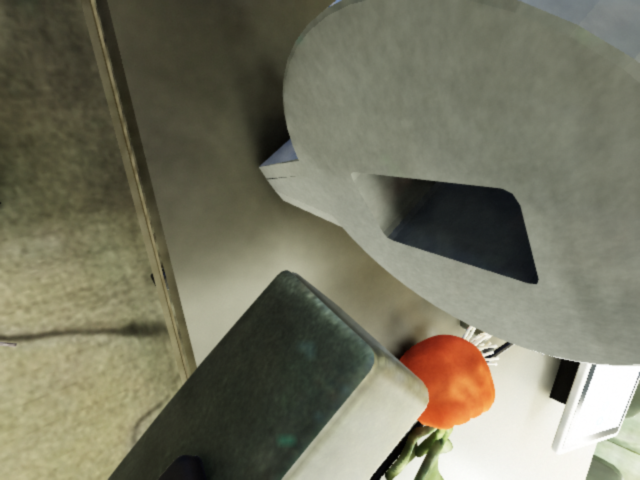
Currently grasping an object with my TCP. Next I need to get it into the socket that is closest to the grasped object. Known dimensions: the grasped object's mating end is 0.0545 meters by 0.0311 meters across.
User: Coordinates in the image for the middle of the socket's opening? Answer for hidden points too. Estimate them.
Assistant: (431,221)
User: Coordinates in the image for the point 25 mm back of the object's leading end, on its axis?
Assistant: (300,385)
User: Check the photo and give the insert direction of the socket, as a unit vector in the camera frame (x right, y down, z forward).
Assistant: [0.67, -0.70, 0.27]
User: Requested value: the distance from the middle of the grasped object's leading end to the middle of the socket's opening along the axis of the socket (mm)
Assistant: 36.5
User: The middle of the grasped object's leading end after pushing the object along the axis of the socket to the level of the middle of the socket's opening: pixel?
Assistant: (422,236)
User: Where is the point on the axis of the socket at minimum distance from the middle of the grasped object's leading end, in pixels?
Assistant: (354,312)
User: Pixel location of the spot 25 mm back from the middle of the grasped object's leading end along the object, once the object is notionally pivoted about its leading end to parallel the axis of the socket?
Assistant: (296,385)
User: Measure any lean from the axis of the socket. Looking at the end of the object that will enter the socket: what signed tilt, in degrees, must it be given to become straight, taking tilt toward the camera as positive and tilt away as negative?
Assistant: -10.5°
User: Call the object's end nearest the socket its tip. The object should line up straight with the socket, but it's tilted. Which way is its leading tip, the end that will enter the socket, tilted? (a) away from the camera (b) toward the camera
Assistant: b
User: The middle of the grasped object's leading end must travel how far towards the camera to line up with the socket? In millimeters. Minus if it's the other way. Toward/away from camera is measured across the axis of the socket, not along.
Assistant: 10.9
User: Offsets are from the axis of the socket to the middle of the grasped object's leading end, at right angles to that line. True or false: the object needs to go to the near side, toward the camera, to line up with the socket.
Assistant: True
